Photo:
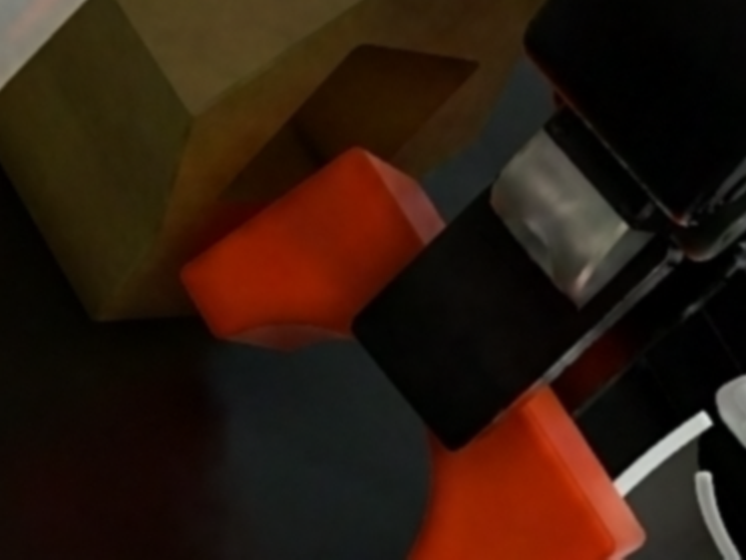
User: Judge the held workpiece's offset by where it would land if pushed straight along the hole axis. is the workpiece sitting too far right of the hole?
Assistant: no
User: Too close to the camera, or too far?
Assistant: Too far.
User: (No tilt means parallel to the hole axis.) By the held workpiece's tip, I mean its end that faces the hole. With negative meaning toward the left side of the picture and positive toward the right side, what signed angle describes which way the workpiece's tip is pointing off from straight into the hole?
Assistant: +2°
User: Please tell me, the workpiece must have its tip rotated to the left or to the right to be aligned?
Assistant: To the left.
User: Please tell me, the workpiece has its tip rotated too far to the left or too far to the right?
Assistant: Too far to the right.
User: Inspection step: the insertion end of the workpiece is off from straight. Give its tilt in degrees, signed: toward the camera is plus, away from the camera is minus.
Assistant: 6°
